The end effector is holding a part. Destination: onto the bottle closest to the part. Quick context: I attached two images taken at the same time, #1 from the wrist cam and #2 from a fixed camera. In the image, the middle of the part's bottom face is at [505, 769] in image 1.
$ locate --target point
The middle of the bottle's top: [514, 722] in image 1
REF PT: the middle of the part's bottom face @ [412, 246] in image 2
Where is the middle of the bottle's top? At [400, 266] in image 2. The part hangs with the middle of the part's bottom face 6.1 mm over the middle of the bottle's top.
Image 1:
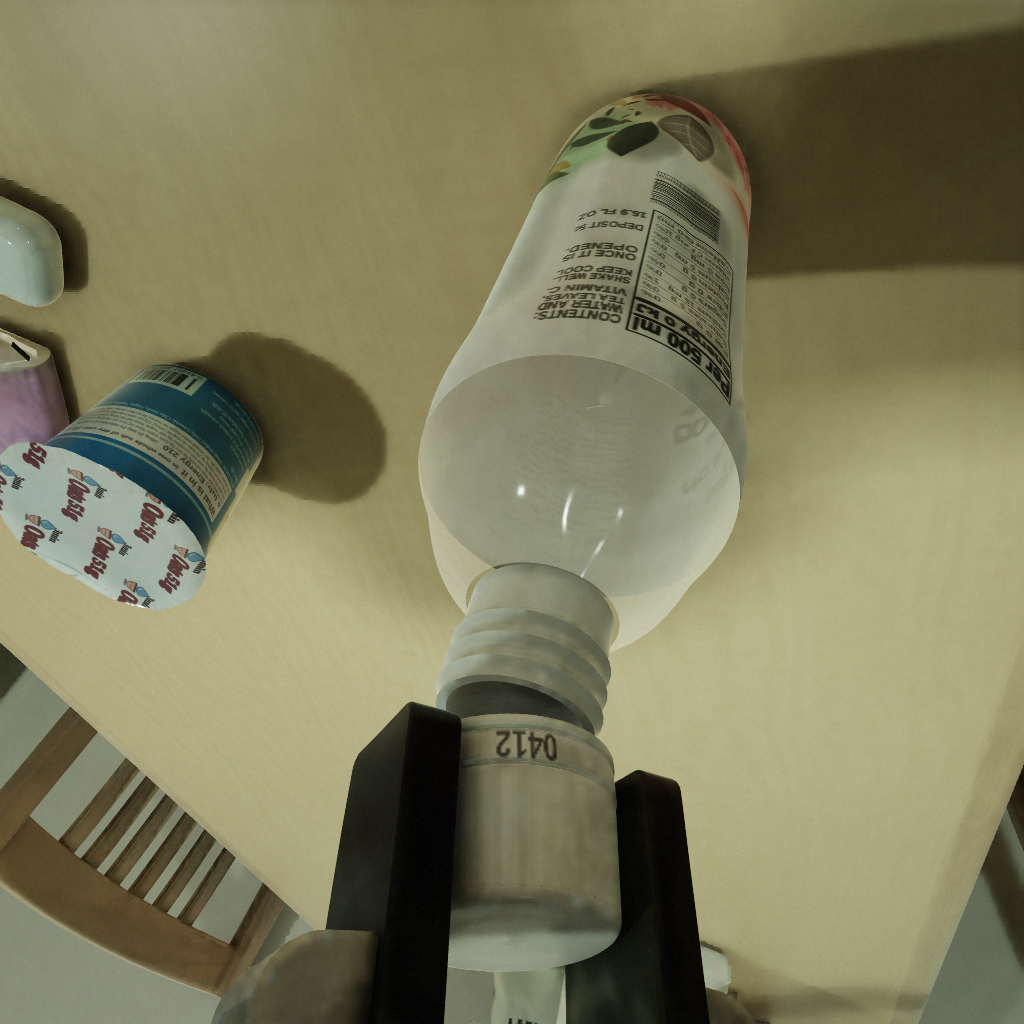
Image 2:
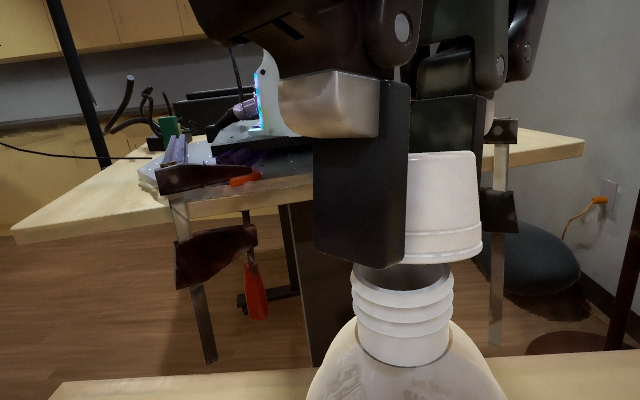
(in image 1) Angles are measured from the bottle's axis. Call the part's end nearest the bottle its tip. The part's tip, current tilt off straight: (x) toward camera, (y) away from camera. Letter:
y

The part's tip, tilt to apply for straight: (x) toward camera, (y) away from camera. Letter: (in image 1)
x

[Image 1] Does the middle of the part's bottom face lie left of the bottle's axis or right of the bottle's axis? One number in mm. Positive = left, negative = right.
-0.6

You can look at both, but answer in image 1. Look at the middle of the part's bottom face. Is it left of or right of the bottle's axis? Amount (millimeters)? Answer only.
Right, 0.6 mm

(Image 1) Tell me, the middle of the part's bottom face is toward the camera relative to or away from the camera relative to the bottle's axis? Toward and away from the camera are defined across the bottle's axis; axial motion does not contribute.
Away

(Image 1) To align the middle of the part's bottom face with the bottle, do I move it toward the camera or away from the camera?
Toward

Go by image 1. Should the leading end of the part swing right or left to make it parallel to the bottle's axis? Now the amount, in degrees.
Right, 13.8°
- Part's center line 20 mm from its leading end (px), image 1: [507, 911]
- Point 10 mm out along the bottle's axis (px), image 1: [498, 783]
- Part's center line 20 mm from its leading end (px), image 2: [410, 167]
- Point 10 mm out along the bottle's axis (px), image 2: [399, 232]
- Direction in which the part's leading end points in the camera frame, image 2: [0.05, 0.99, 0.11]
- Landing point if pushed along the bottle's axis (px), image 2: [413, 266]
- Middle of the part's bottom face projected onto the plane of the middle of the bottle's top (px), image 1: [514, 733]

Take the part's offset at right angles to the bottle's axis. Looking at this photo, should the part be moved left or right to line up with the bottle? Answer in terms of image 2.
It should be moved left.
